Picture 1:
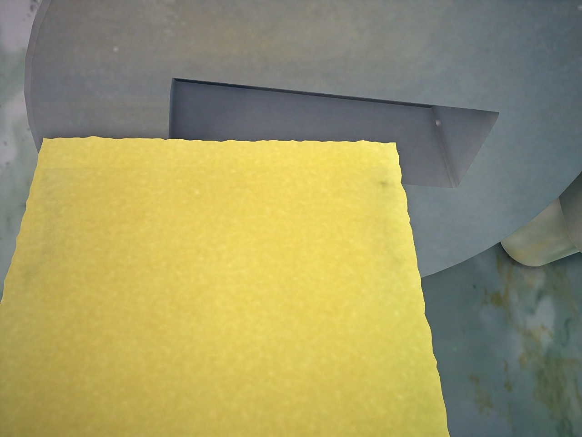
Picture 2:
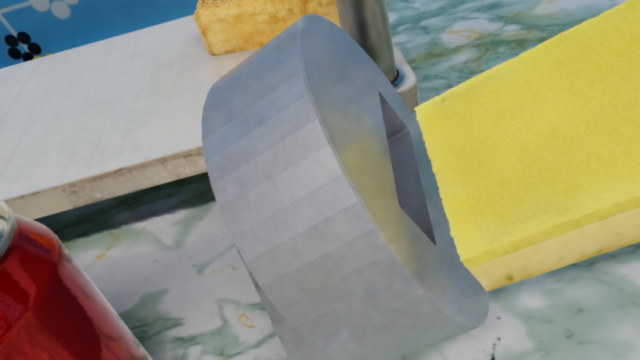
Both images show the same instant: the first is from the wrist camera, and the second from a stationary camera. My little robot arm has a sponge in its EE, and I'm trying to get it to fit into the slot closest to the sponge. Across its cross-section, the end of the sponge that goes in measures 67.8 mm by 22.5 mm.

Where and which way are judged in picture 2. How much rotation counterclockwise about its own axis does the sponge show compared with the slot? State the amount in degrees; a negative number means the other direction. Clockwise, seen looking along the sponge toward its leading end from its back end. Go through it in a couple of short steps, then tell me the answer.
Across its leading end, its midline runs from x=424, y=126 to x=470, y=278
Matched to the slot, that would run from x=428, y=133 to x=465, y=271
So it's rolled about 7° counterclockwise
Answer: 7
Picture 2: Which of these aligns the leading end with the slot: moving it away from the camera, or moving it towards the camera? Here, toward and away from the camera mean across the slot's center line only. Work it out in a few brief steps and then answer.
Picture 2: leading end at x=444, y=192, slot at x=404, y=160
Picture 1: leading end at x=224, y=172, slot at x=330, y=138
Let g be the gap along the axis, d the offset away from picture 2's camera, and s the offset downward in picture 2
s ≈ 16.2 mm
In picture 2 it looks 6.3 mm out along the axis: 0.97 g + 0.23 d - 0.01 s = 6.3
In picture 1 it looks -22.3 mm across the axis (right is positive): 0.52 d - 0.85 s = -22.3
Solving: g = 10.6 mm, d = -16.4 mm
Answer: Away
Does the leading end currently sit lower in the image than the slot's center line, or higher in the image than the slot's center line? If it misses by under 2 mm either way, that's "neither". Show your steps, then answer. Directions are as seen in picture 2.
Leading end at x=444, y=192, slot at x=404, y=160
Gap along the axis ≈ 10.5 mm
Pushed straight in, it lands at x=416, y=206
Its miss has a component of 46.0 px down in the image
Scale that way ≈ 2.84 px/mm
Offset = 46.0 / 2.84 = 16.2 mm
Answer: Lower
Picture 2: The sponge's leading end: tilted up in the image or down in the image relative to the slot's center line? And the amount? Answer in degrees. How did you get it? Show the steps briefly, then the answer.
Leading end at x=444, y=192
50 mm back along its center line: x=601, y=127
If it were straight, that would be at x=595, y=114
The difference has a component of 14.2 px down in the image
At about 3.41 px/mm, that's 14.2 / 3.41 = 4.2 mm
Its back end leans asin(4.2 / 50) = 5° that way, so its leading end points up in the image
Answer: 5° up
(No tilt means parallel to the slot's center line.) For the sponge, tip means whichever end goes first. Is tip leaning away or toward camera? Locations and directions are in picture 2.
toward
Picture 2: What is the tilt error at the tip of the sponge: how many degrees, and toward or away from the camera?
3° toward the camera
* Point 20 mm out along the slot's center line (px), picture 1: x=340, y=208
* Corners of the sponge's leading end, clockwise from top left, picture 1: x=43, y=134, x=396, y=140, x=377, y=205, x=66, y=202
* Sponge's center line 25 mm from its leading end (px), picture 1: x=221, y=279
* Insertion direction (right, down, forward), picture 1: [-0.07, -0.76, 0.64]
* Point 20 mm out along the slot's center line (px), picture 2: x=453, y=133
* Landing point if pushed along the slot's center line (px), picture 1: x=224, y=136
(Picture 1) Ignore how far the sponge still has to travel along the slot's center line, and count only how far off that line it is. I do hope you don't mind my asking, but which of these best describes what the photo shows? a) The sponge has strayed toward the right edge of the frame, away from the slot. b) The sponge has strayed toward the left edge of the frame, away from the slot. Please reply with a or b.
b
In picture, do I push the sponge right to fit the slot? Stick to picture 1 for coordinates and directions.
Yes
